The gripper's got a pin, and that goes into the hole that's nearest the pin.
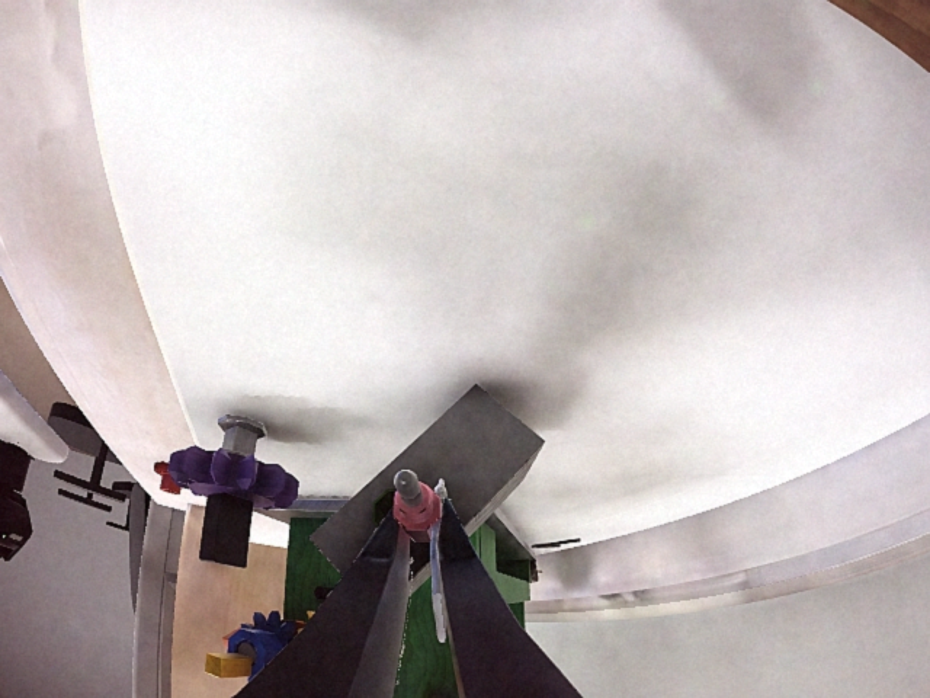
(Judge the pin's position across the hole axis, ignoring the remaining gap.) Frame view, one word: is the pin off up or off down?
down
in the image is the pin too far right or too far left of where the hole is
too far right
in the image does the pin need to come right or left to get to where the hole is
left
